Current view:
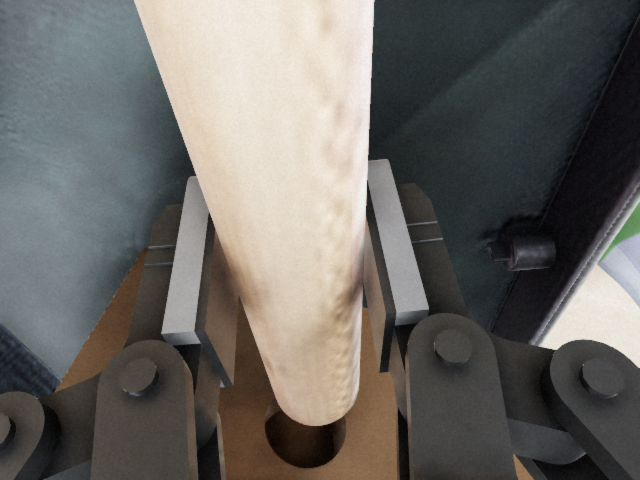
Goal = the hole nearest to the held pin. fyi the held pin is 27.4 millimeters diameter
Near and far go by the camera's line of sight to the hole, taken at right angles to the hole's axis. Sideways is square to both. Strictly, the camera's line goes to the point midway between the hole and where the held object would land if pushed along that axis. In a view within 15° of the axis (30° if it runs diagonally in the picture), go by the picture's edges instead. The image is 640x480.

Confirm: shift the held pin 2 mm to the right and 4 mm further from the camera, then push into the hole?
Not yet. That move goes the wrong way. Tilt the held pin's back end 11° to the right and 8° further from the camera, pivoting on its leading end. Shift the held pin 2 mm to the right and 4 mm nearer to the camera. Then push it straight in.
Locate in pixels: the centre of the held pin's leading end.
[316, 383]
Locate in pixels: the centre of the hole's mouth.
[306, 424]
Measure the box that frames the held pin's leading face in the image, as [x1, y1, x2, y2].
[274, 344, 358, 426]
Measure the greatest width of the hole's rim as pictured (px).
85 px
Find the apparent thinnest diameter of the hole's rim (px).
80 px
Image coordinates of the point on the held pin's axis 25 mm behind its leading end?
[311, 350]
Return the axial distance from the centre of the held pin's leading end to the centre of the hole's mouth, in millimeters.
24 mm
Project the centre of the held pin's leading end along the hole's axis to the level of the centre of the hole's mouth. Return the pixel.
[304, 412]
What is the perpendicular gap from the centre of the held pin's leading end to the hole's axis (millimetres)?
4 mm
